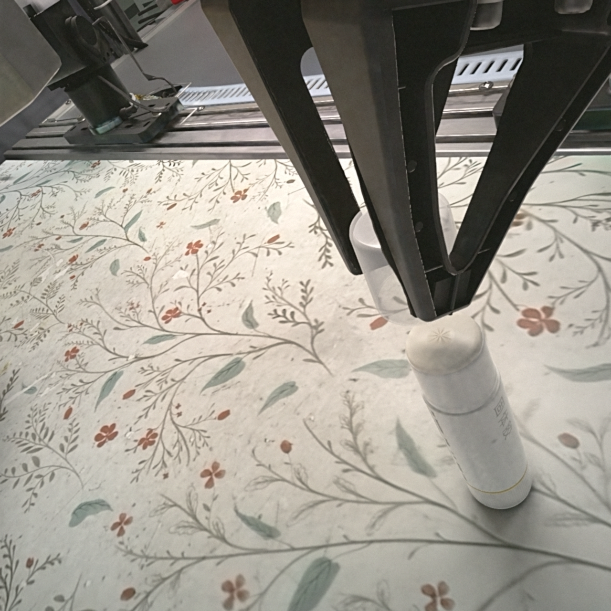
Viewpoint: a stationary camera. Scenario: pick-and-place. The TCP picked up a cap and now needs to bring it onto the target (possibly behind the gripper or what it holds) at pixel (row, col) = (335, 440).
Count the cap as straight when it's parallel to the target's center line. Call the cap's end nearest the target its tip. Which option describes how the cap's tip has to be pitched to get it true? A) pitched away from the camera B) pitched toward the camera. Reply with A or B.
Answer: A
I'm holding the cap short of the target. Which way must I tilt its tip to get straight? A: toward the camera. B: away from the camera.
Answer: B
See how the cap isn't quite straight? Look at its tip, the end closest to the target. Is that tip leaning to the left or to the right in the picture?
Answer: Left
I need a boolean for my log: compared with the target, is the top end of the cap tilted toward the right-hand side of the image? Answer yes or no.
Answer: yes
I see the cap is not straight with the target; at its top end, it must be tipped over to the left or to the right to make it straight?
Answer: It must be tipped to the left.
